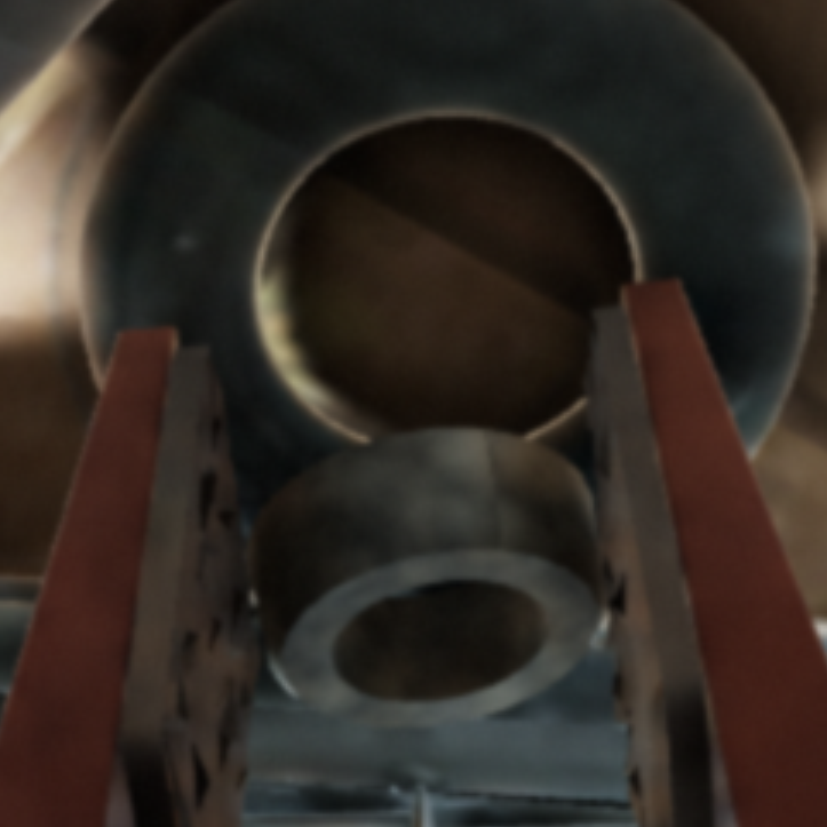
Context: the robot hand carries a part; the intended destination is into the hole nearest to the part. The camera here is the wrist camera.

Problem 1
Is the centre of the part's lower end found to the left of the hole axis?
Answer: yes
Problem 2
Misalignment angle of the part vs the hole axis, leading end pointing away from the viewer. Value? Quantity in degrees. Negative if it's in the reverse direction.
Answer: -26
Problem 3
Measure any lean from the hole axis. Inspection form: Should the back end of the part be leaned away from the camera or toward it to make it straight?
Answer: The back end should be leaned 26° toward the camera.
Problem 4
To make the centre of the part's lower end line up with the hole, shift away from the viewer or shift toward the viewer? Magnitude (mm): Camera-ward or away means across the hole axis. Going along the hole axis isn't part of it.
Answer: toward, 9 mm
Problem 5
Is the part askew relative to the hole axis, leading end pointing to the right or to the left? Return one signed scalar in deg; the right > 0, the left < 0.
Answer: -5
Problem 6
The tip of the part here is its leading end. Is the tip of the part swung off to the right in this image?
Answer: No.
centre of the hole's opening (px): [451, 319]
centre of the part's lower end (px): [420, 536]
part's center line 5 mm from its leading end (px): [432, 599]
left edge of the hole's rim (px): [210, 341]
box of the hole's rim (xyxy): [212, 91, 691, 527]
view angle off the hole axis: 25°
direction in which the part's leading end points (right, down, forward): [-0.15, -0.76, 0.63]
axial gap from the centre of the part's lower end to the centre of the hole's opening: 13 mm
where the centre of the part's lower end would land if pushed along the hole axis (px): [413, 441]
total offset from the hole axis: 10 mm
